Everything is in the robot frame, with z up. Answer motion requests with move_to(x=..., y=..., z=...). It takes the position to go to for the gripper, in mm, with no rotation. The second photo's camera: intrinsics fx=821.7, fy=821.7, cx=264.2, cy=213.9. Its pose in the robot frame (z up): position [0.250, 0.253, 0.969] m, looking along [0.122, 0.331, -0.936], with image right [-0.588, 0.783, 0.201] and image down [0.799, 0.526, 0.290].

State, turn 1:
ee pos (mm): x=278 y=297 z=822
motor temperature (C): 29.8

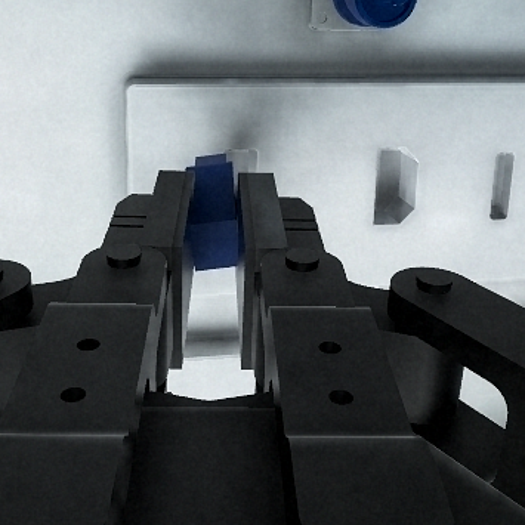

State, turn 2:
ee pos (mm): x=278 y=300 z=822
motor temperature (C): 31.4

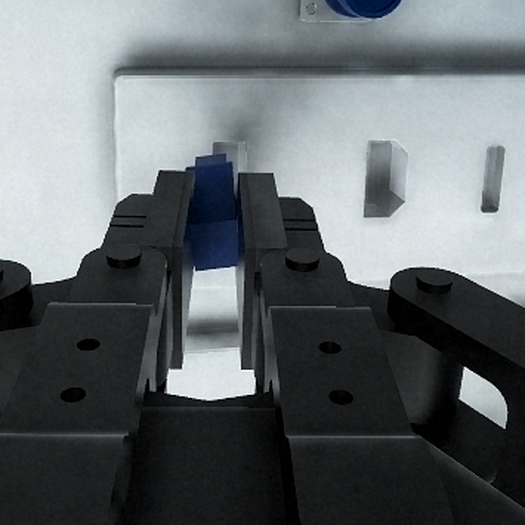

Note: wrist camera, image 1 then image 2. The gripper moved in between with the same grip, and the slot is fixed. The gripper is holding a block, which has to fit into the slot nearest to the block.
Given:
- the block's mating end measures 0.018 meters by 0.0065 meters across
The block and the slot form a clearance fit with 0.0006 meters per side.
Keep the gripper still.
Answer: move_to(x=278, y=300, z=822)
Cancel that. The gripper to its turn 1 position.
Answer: move_to(x=278, y=297, z=822)
